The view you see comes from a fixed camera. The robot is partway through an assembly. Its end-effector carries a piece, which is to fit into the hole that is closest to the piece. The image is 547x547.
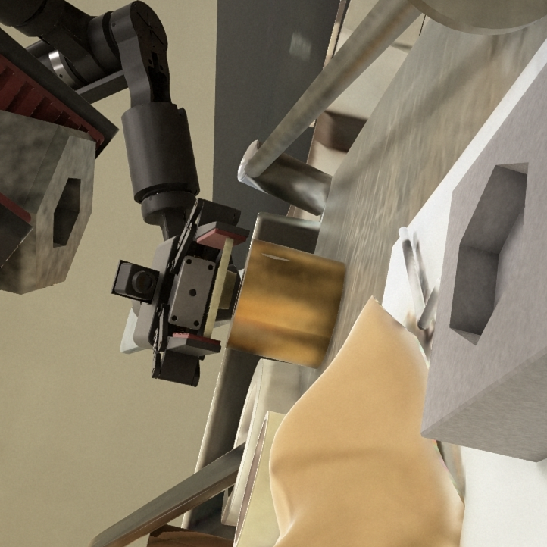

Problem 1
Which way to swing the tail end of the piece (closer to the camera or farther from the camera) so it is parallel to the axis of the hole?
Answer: Closer
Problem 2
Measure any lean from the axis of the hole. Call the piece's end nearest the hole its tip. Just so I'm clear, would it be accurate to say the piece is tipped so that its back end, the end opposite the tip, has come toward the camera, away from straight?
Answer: No
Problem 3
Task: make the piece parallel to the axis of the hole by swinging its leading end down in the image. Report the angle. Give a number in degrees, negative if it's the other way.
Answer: 1
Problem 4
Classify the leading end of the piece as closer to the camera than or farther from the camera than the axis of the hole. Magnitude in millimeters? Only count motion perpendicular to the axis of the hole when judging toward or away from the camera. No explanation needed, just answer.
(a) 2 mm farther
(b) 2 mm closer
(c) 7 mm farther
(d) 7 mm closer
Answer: c
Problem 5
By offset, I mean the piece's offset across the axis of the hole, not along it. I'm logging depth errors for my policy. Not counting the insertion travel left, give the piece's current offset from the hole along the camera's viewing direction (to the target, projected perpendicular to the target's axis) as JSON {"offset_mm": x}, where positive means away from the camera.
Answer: {"offset_mm": 7}
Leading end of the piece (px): [67, 212]
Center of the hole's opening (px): [486, 250]
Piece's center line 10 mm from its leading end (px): [12, 199]
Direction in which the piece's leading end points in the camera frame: [0.97, 0.24, 0.09]
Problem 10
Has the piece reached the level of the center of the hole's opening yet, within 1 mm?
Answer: No
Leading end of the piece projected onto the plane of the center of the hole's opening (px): [459, 312]
